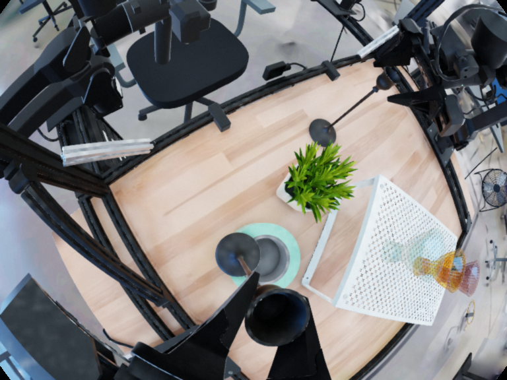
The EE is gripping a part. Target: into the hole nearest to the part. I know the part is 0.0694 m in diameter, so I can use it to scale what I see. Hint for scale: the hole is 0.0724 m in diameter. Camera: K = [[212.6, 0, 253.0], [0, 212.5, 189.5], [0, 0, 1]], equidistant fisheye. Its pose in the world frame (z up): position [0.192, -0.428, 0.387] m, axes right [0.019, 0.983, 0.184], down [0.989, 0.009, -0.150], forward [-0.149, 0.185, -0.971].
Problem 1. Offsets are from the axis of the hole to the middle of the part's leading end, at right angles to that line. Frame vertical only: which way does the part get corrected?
Toward the bottom
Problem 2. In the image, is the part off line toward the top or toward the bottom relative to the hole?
Toward the top
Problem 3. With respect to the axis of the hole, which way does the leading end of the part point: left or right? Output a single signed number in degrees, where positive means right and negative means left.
2
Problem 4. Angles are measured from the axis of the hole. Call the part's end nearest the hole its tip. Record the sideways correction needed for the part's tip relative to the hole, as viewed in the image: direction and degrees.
Left, 2°
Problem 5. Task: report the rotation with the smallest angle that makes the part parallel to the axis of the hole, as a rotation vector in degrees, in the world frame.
[-2, 0, 0]
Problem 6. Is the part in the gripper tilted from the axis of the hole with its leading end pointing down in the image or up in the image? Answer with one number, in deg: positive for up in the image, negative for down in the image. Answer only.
0
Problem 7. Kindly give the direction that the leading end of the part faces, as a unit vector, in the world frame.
[0.01, 0.03, -1.00]
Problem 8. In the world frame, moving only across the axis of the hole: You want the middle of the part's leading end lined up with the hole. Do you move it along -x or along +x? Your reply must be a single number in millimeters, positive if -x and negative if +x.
-11.9
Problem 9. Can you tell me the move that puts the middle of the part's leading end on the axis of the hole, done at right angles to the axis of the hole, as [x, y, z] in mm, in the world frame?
[11.9, 43.3, 0.0]
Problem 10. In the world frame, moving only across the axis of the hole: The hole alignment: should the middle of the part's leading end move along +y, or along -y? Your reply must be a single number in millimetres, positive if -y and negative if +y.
-43.3
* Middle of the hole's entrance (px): (265, 260)
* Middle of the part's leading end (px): (237, 254)
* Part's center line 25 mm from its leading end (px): (239, 257)
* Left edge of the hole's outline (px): (242, 261)
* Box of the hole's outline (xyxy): [242, 238, 286, 282]
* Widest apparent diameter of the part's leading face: 45 px
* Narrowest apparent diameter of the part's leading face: 44 px
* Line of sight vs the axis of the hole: 17°
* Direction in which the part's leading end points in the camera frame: [-0.16, 0.16, 0.98]
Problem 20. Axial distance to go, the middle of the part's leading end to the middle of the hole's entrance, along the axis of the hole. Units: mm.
Unclear from this far: roughly 0 to 29 mm. A closer look would help.
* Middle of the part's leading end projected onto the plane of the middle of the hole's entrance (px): (237, 254)
